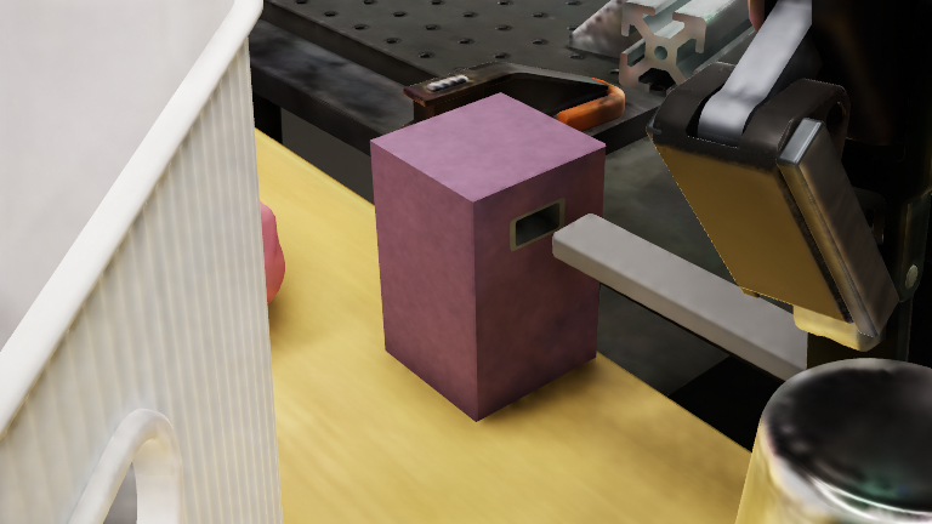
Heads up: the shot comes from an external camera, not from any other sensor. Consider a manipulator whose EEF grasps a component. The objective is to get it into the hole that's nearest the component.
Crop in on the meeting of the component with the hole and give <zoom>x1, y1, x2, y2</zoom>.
<zoom>480, 110, 750, 380</zoom>
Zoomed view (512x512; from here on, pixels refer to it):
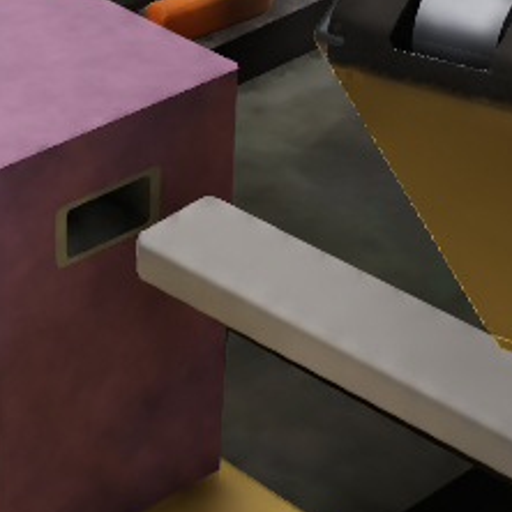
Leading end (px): (167, 233)
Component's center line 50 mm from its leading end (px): (437, 375)
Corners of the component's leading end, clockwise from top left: (131, 235), (201, 189), (201, 230), (132, 277)
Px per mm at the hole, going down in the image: 6.5
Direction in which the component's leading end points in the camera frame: [-0.70, -0.41, 0.59]
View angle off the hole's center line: 50°
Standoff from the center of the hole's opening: 10.4 mm
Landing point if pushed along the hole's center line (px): (120, 206)
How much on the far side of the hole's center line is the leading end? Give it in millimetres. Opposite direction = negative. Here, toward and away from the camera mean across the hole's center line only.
1.2
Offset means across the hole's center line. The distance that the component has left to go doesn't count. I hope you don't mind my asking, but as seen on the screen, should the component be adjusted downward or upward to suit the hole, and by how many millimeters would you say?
Downward, 2.3 mm
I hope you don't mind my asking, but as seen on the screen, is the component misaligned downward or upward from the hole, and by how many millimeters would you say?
Upward, 2.3 mm
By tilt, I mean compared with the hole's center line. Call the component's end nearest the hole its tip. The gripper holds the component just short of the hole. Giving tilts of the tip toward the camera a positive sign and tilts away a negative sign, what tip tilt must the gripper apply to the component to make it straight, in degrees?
-5°
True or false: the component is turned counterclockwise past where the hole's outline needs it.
True
